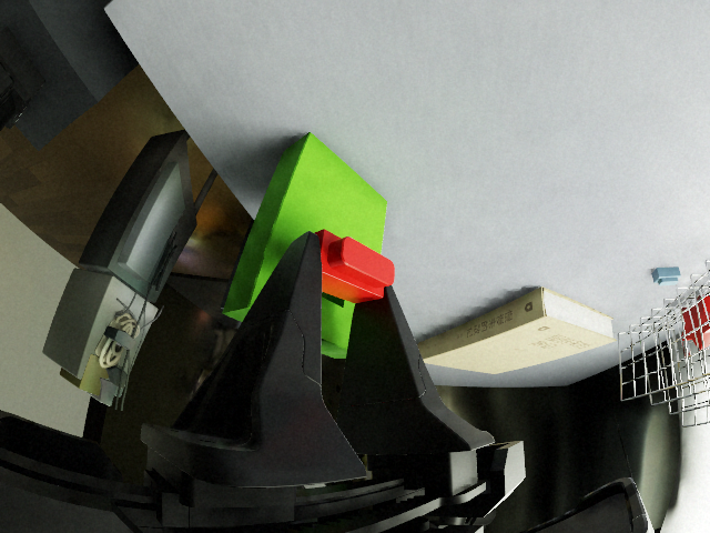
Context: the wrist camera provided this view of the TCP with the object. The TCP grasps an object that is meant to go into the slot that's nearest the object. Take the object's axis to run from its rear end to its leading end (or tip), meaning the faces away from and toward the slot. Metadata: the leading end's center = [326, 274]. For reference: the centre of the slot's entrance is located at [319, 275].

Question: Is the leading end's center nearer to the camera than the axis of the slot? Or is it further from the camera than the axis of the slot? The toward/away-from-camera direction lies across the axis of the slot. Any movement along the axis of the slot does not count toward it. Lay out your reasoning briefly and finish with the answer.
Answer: Leading end at [326, 274], slot at [319, 275]
Gap along the axis ≈ 13.4 mm
Pushed straight in, it lands at [304, 280]
Its miss has a component of 15.5 px nearer to the camera
Scale that way ≈ 1.77 px/mm
Offset = 15.5 / 1.77 = 8.8 mm
=> nearer
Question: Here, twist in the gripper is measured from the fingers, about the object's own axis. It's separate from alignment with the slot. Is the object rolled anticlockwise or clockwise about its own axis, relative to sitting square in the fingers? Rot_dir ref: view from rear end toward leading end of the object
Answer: anticlockwise
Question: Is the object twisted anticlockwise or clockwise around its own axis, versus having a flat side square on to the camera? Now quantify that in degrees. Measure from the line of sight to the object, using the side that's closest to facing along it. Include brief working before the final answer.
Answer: Across its leading end, its midline runs from [324, 292] to [328, 256]
Square to the camera, that would run from [331, 293] to [321, 255]
So it's rolled about 30° clockwise
=> clockwise, 30°
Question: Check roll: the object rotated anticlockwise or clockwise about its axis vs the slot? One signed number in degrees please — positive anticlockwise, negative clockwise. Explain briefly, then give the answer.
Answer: Across its leading end, its midline runs from [324, 292] to [328, 256]
Matched to the slot, that would run from [322, 292] to [330, 257]
So it's rolled about 7° anticlockwise
=> +7
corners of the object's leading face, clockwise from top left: [295, 240], [357, 270], [354, 303], [288, 279]
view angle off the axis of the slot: 44°
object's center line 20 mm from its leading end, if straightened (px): [367, 262]
